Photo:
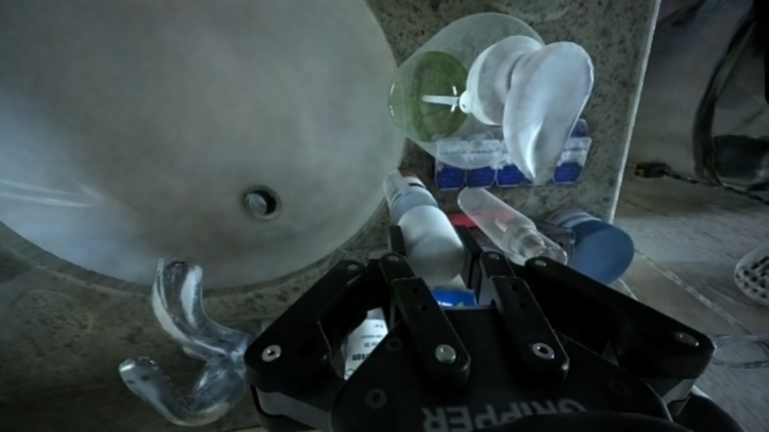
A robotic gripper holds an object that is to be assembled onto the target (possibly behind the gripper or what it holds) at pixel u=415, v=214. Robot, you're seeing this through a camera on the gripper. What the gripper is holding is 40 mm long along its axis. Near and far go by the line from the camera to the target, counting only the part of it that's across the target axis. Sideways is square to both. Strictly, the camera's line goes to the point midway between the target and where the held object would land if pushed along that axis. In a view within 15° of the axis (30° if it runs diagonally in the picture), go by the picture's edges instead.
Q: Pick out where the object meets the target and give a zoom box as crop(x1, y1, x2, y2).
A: crop(370, 170, 480, 280)
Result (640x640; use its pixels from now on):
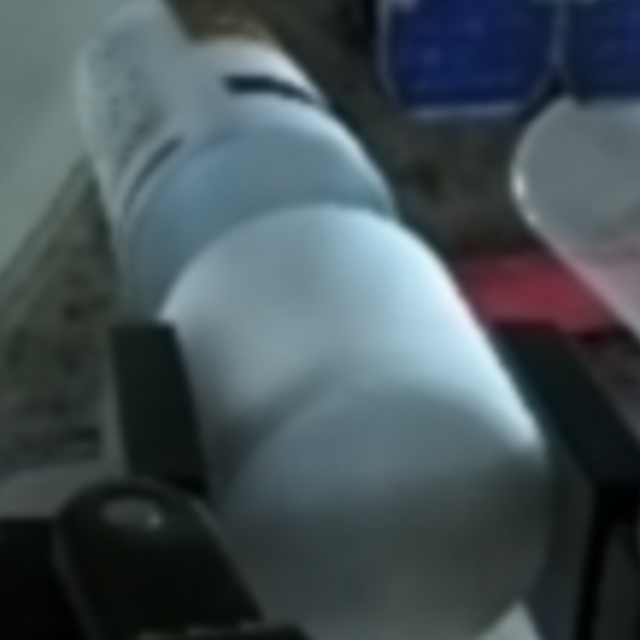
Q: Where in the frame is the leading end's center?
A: [307, 346]
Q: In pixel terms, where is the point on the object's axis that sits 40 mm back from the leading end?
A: [375, 533]
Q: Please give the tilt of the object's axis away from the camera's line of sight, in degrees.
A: 27°
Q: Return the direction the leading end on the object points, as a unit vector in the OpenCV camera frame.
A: [-0.02, -0.38, 0.93]
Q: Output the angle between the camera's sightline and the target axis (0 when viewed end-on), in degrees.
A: 25°
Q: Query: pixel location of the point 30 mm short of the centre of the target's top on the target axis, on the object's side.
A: [312, 361]
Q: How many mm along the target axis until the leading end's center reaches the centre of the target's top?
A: 21 mm
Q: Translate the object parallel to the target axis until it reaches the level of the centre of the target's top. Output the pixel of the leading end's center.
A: [272, 274]
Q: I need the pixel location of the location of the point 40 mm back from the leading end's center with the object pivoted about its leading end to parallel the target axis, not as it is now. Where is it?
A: [400, 535]
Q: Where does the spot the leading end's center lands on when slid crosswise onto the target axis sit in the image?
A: [296, 327]
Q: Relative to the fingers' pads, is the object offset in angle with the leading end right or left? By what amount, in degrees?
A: Right, 1°
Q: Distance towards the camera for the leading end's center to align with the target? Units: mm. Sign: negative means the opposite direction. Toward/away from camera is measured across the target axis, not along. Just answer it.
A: 3
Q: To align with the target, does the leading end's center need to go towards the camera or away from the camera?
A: Towards
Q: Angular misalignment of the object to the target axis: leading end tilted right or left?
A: Right
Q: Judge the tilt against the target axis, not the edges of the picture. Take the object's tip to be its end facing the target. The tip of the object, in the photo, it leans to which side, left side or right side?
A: right
